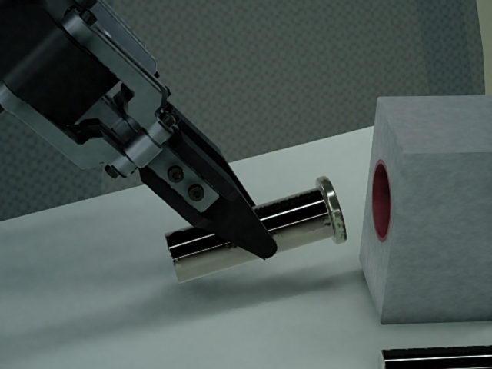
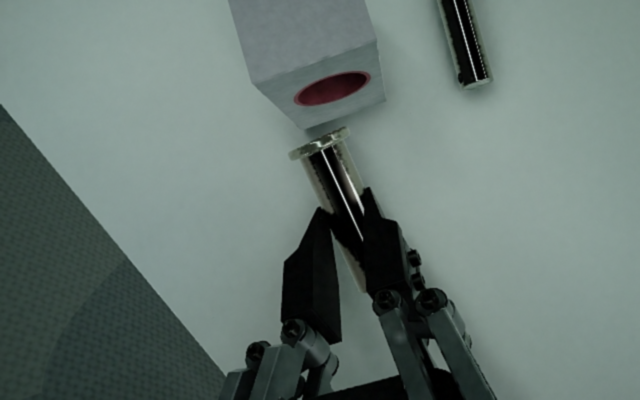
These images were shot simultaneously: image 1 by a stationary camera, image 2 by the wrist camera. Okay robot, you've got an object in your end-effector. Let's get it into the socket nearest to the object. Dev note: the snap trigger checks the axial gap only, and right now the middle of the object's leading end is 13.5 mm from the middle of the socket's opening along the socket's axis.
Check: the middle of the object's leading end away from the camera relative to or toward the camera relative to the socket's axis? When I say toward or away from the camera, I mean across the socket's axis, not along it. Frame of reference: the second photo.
Away
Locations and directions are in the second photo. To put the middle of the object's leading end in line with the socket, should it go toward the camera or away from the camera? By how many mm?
Toward, 12.1 mm
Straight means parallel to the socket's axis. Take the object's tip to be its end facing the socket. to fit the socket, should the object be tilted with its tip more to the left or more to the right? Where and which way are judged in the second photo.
right
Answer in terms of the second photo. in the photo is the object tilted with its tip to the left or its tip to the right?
left
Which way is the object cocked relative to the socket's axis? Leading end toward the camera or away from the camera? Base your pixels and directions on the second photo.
Toward
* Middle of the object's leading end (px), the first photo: (336, 208)
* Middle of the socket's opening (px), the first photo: (381, 200)
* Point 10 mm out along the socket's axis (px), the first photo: (354, 201)
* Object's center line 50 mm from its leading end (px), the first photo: (209, 247)
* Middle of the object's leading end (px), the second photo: (316, 138)
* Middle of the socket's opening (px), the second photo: (332, 89)
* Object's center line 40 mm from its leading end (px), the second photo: (356, 228)
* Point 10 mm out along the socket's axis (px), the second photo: (339, 114)
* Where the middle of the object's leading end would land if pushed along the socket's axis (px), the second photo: (307, 107)
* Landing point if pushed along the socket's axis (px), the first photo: (371, 207)
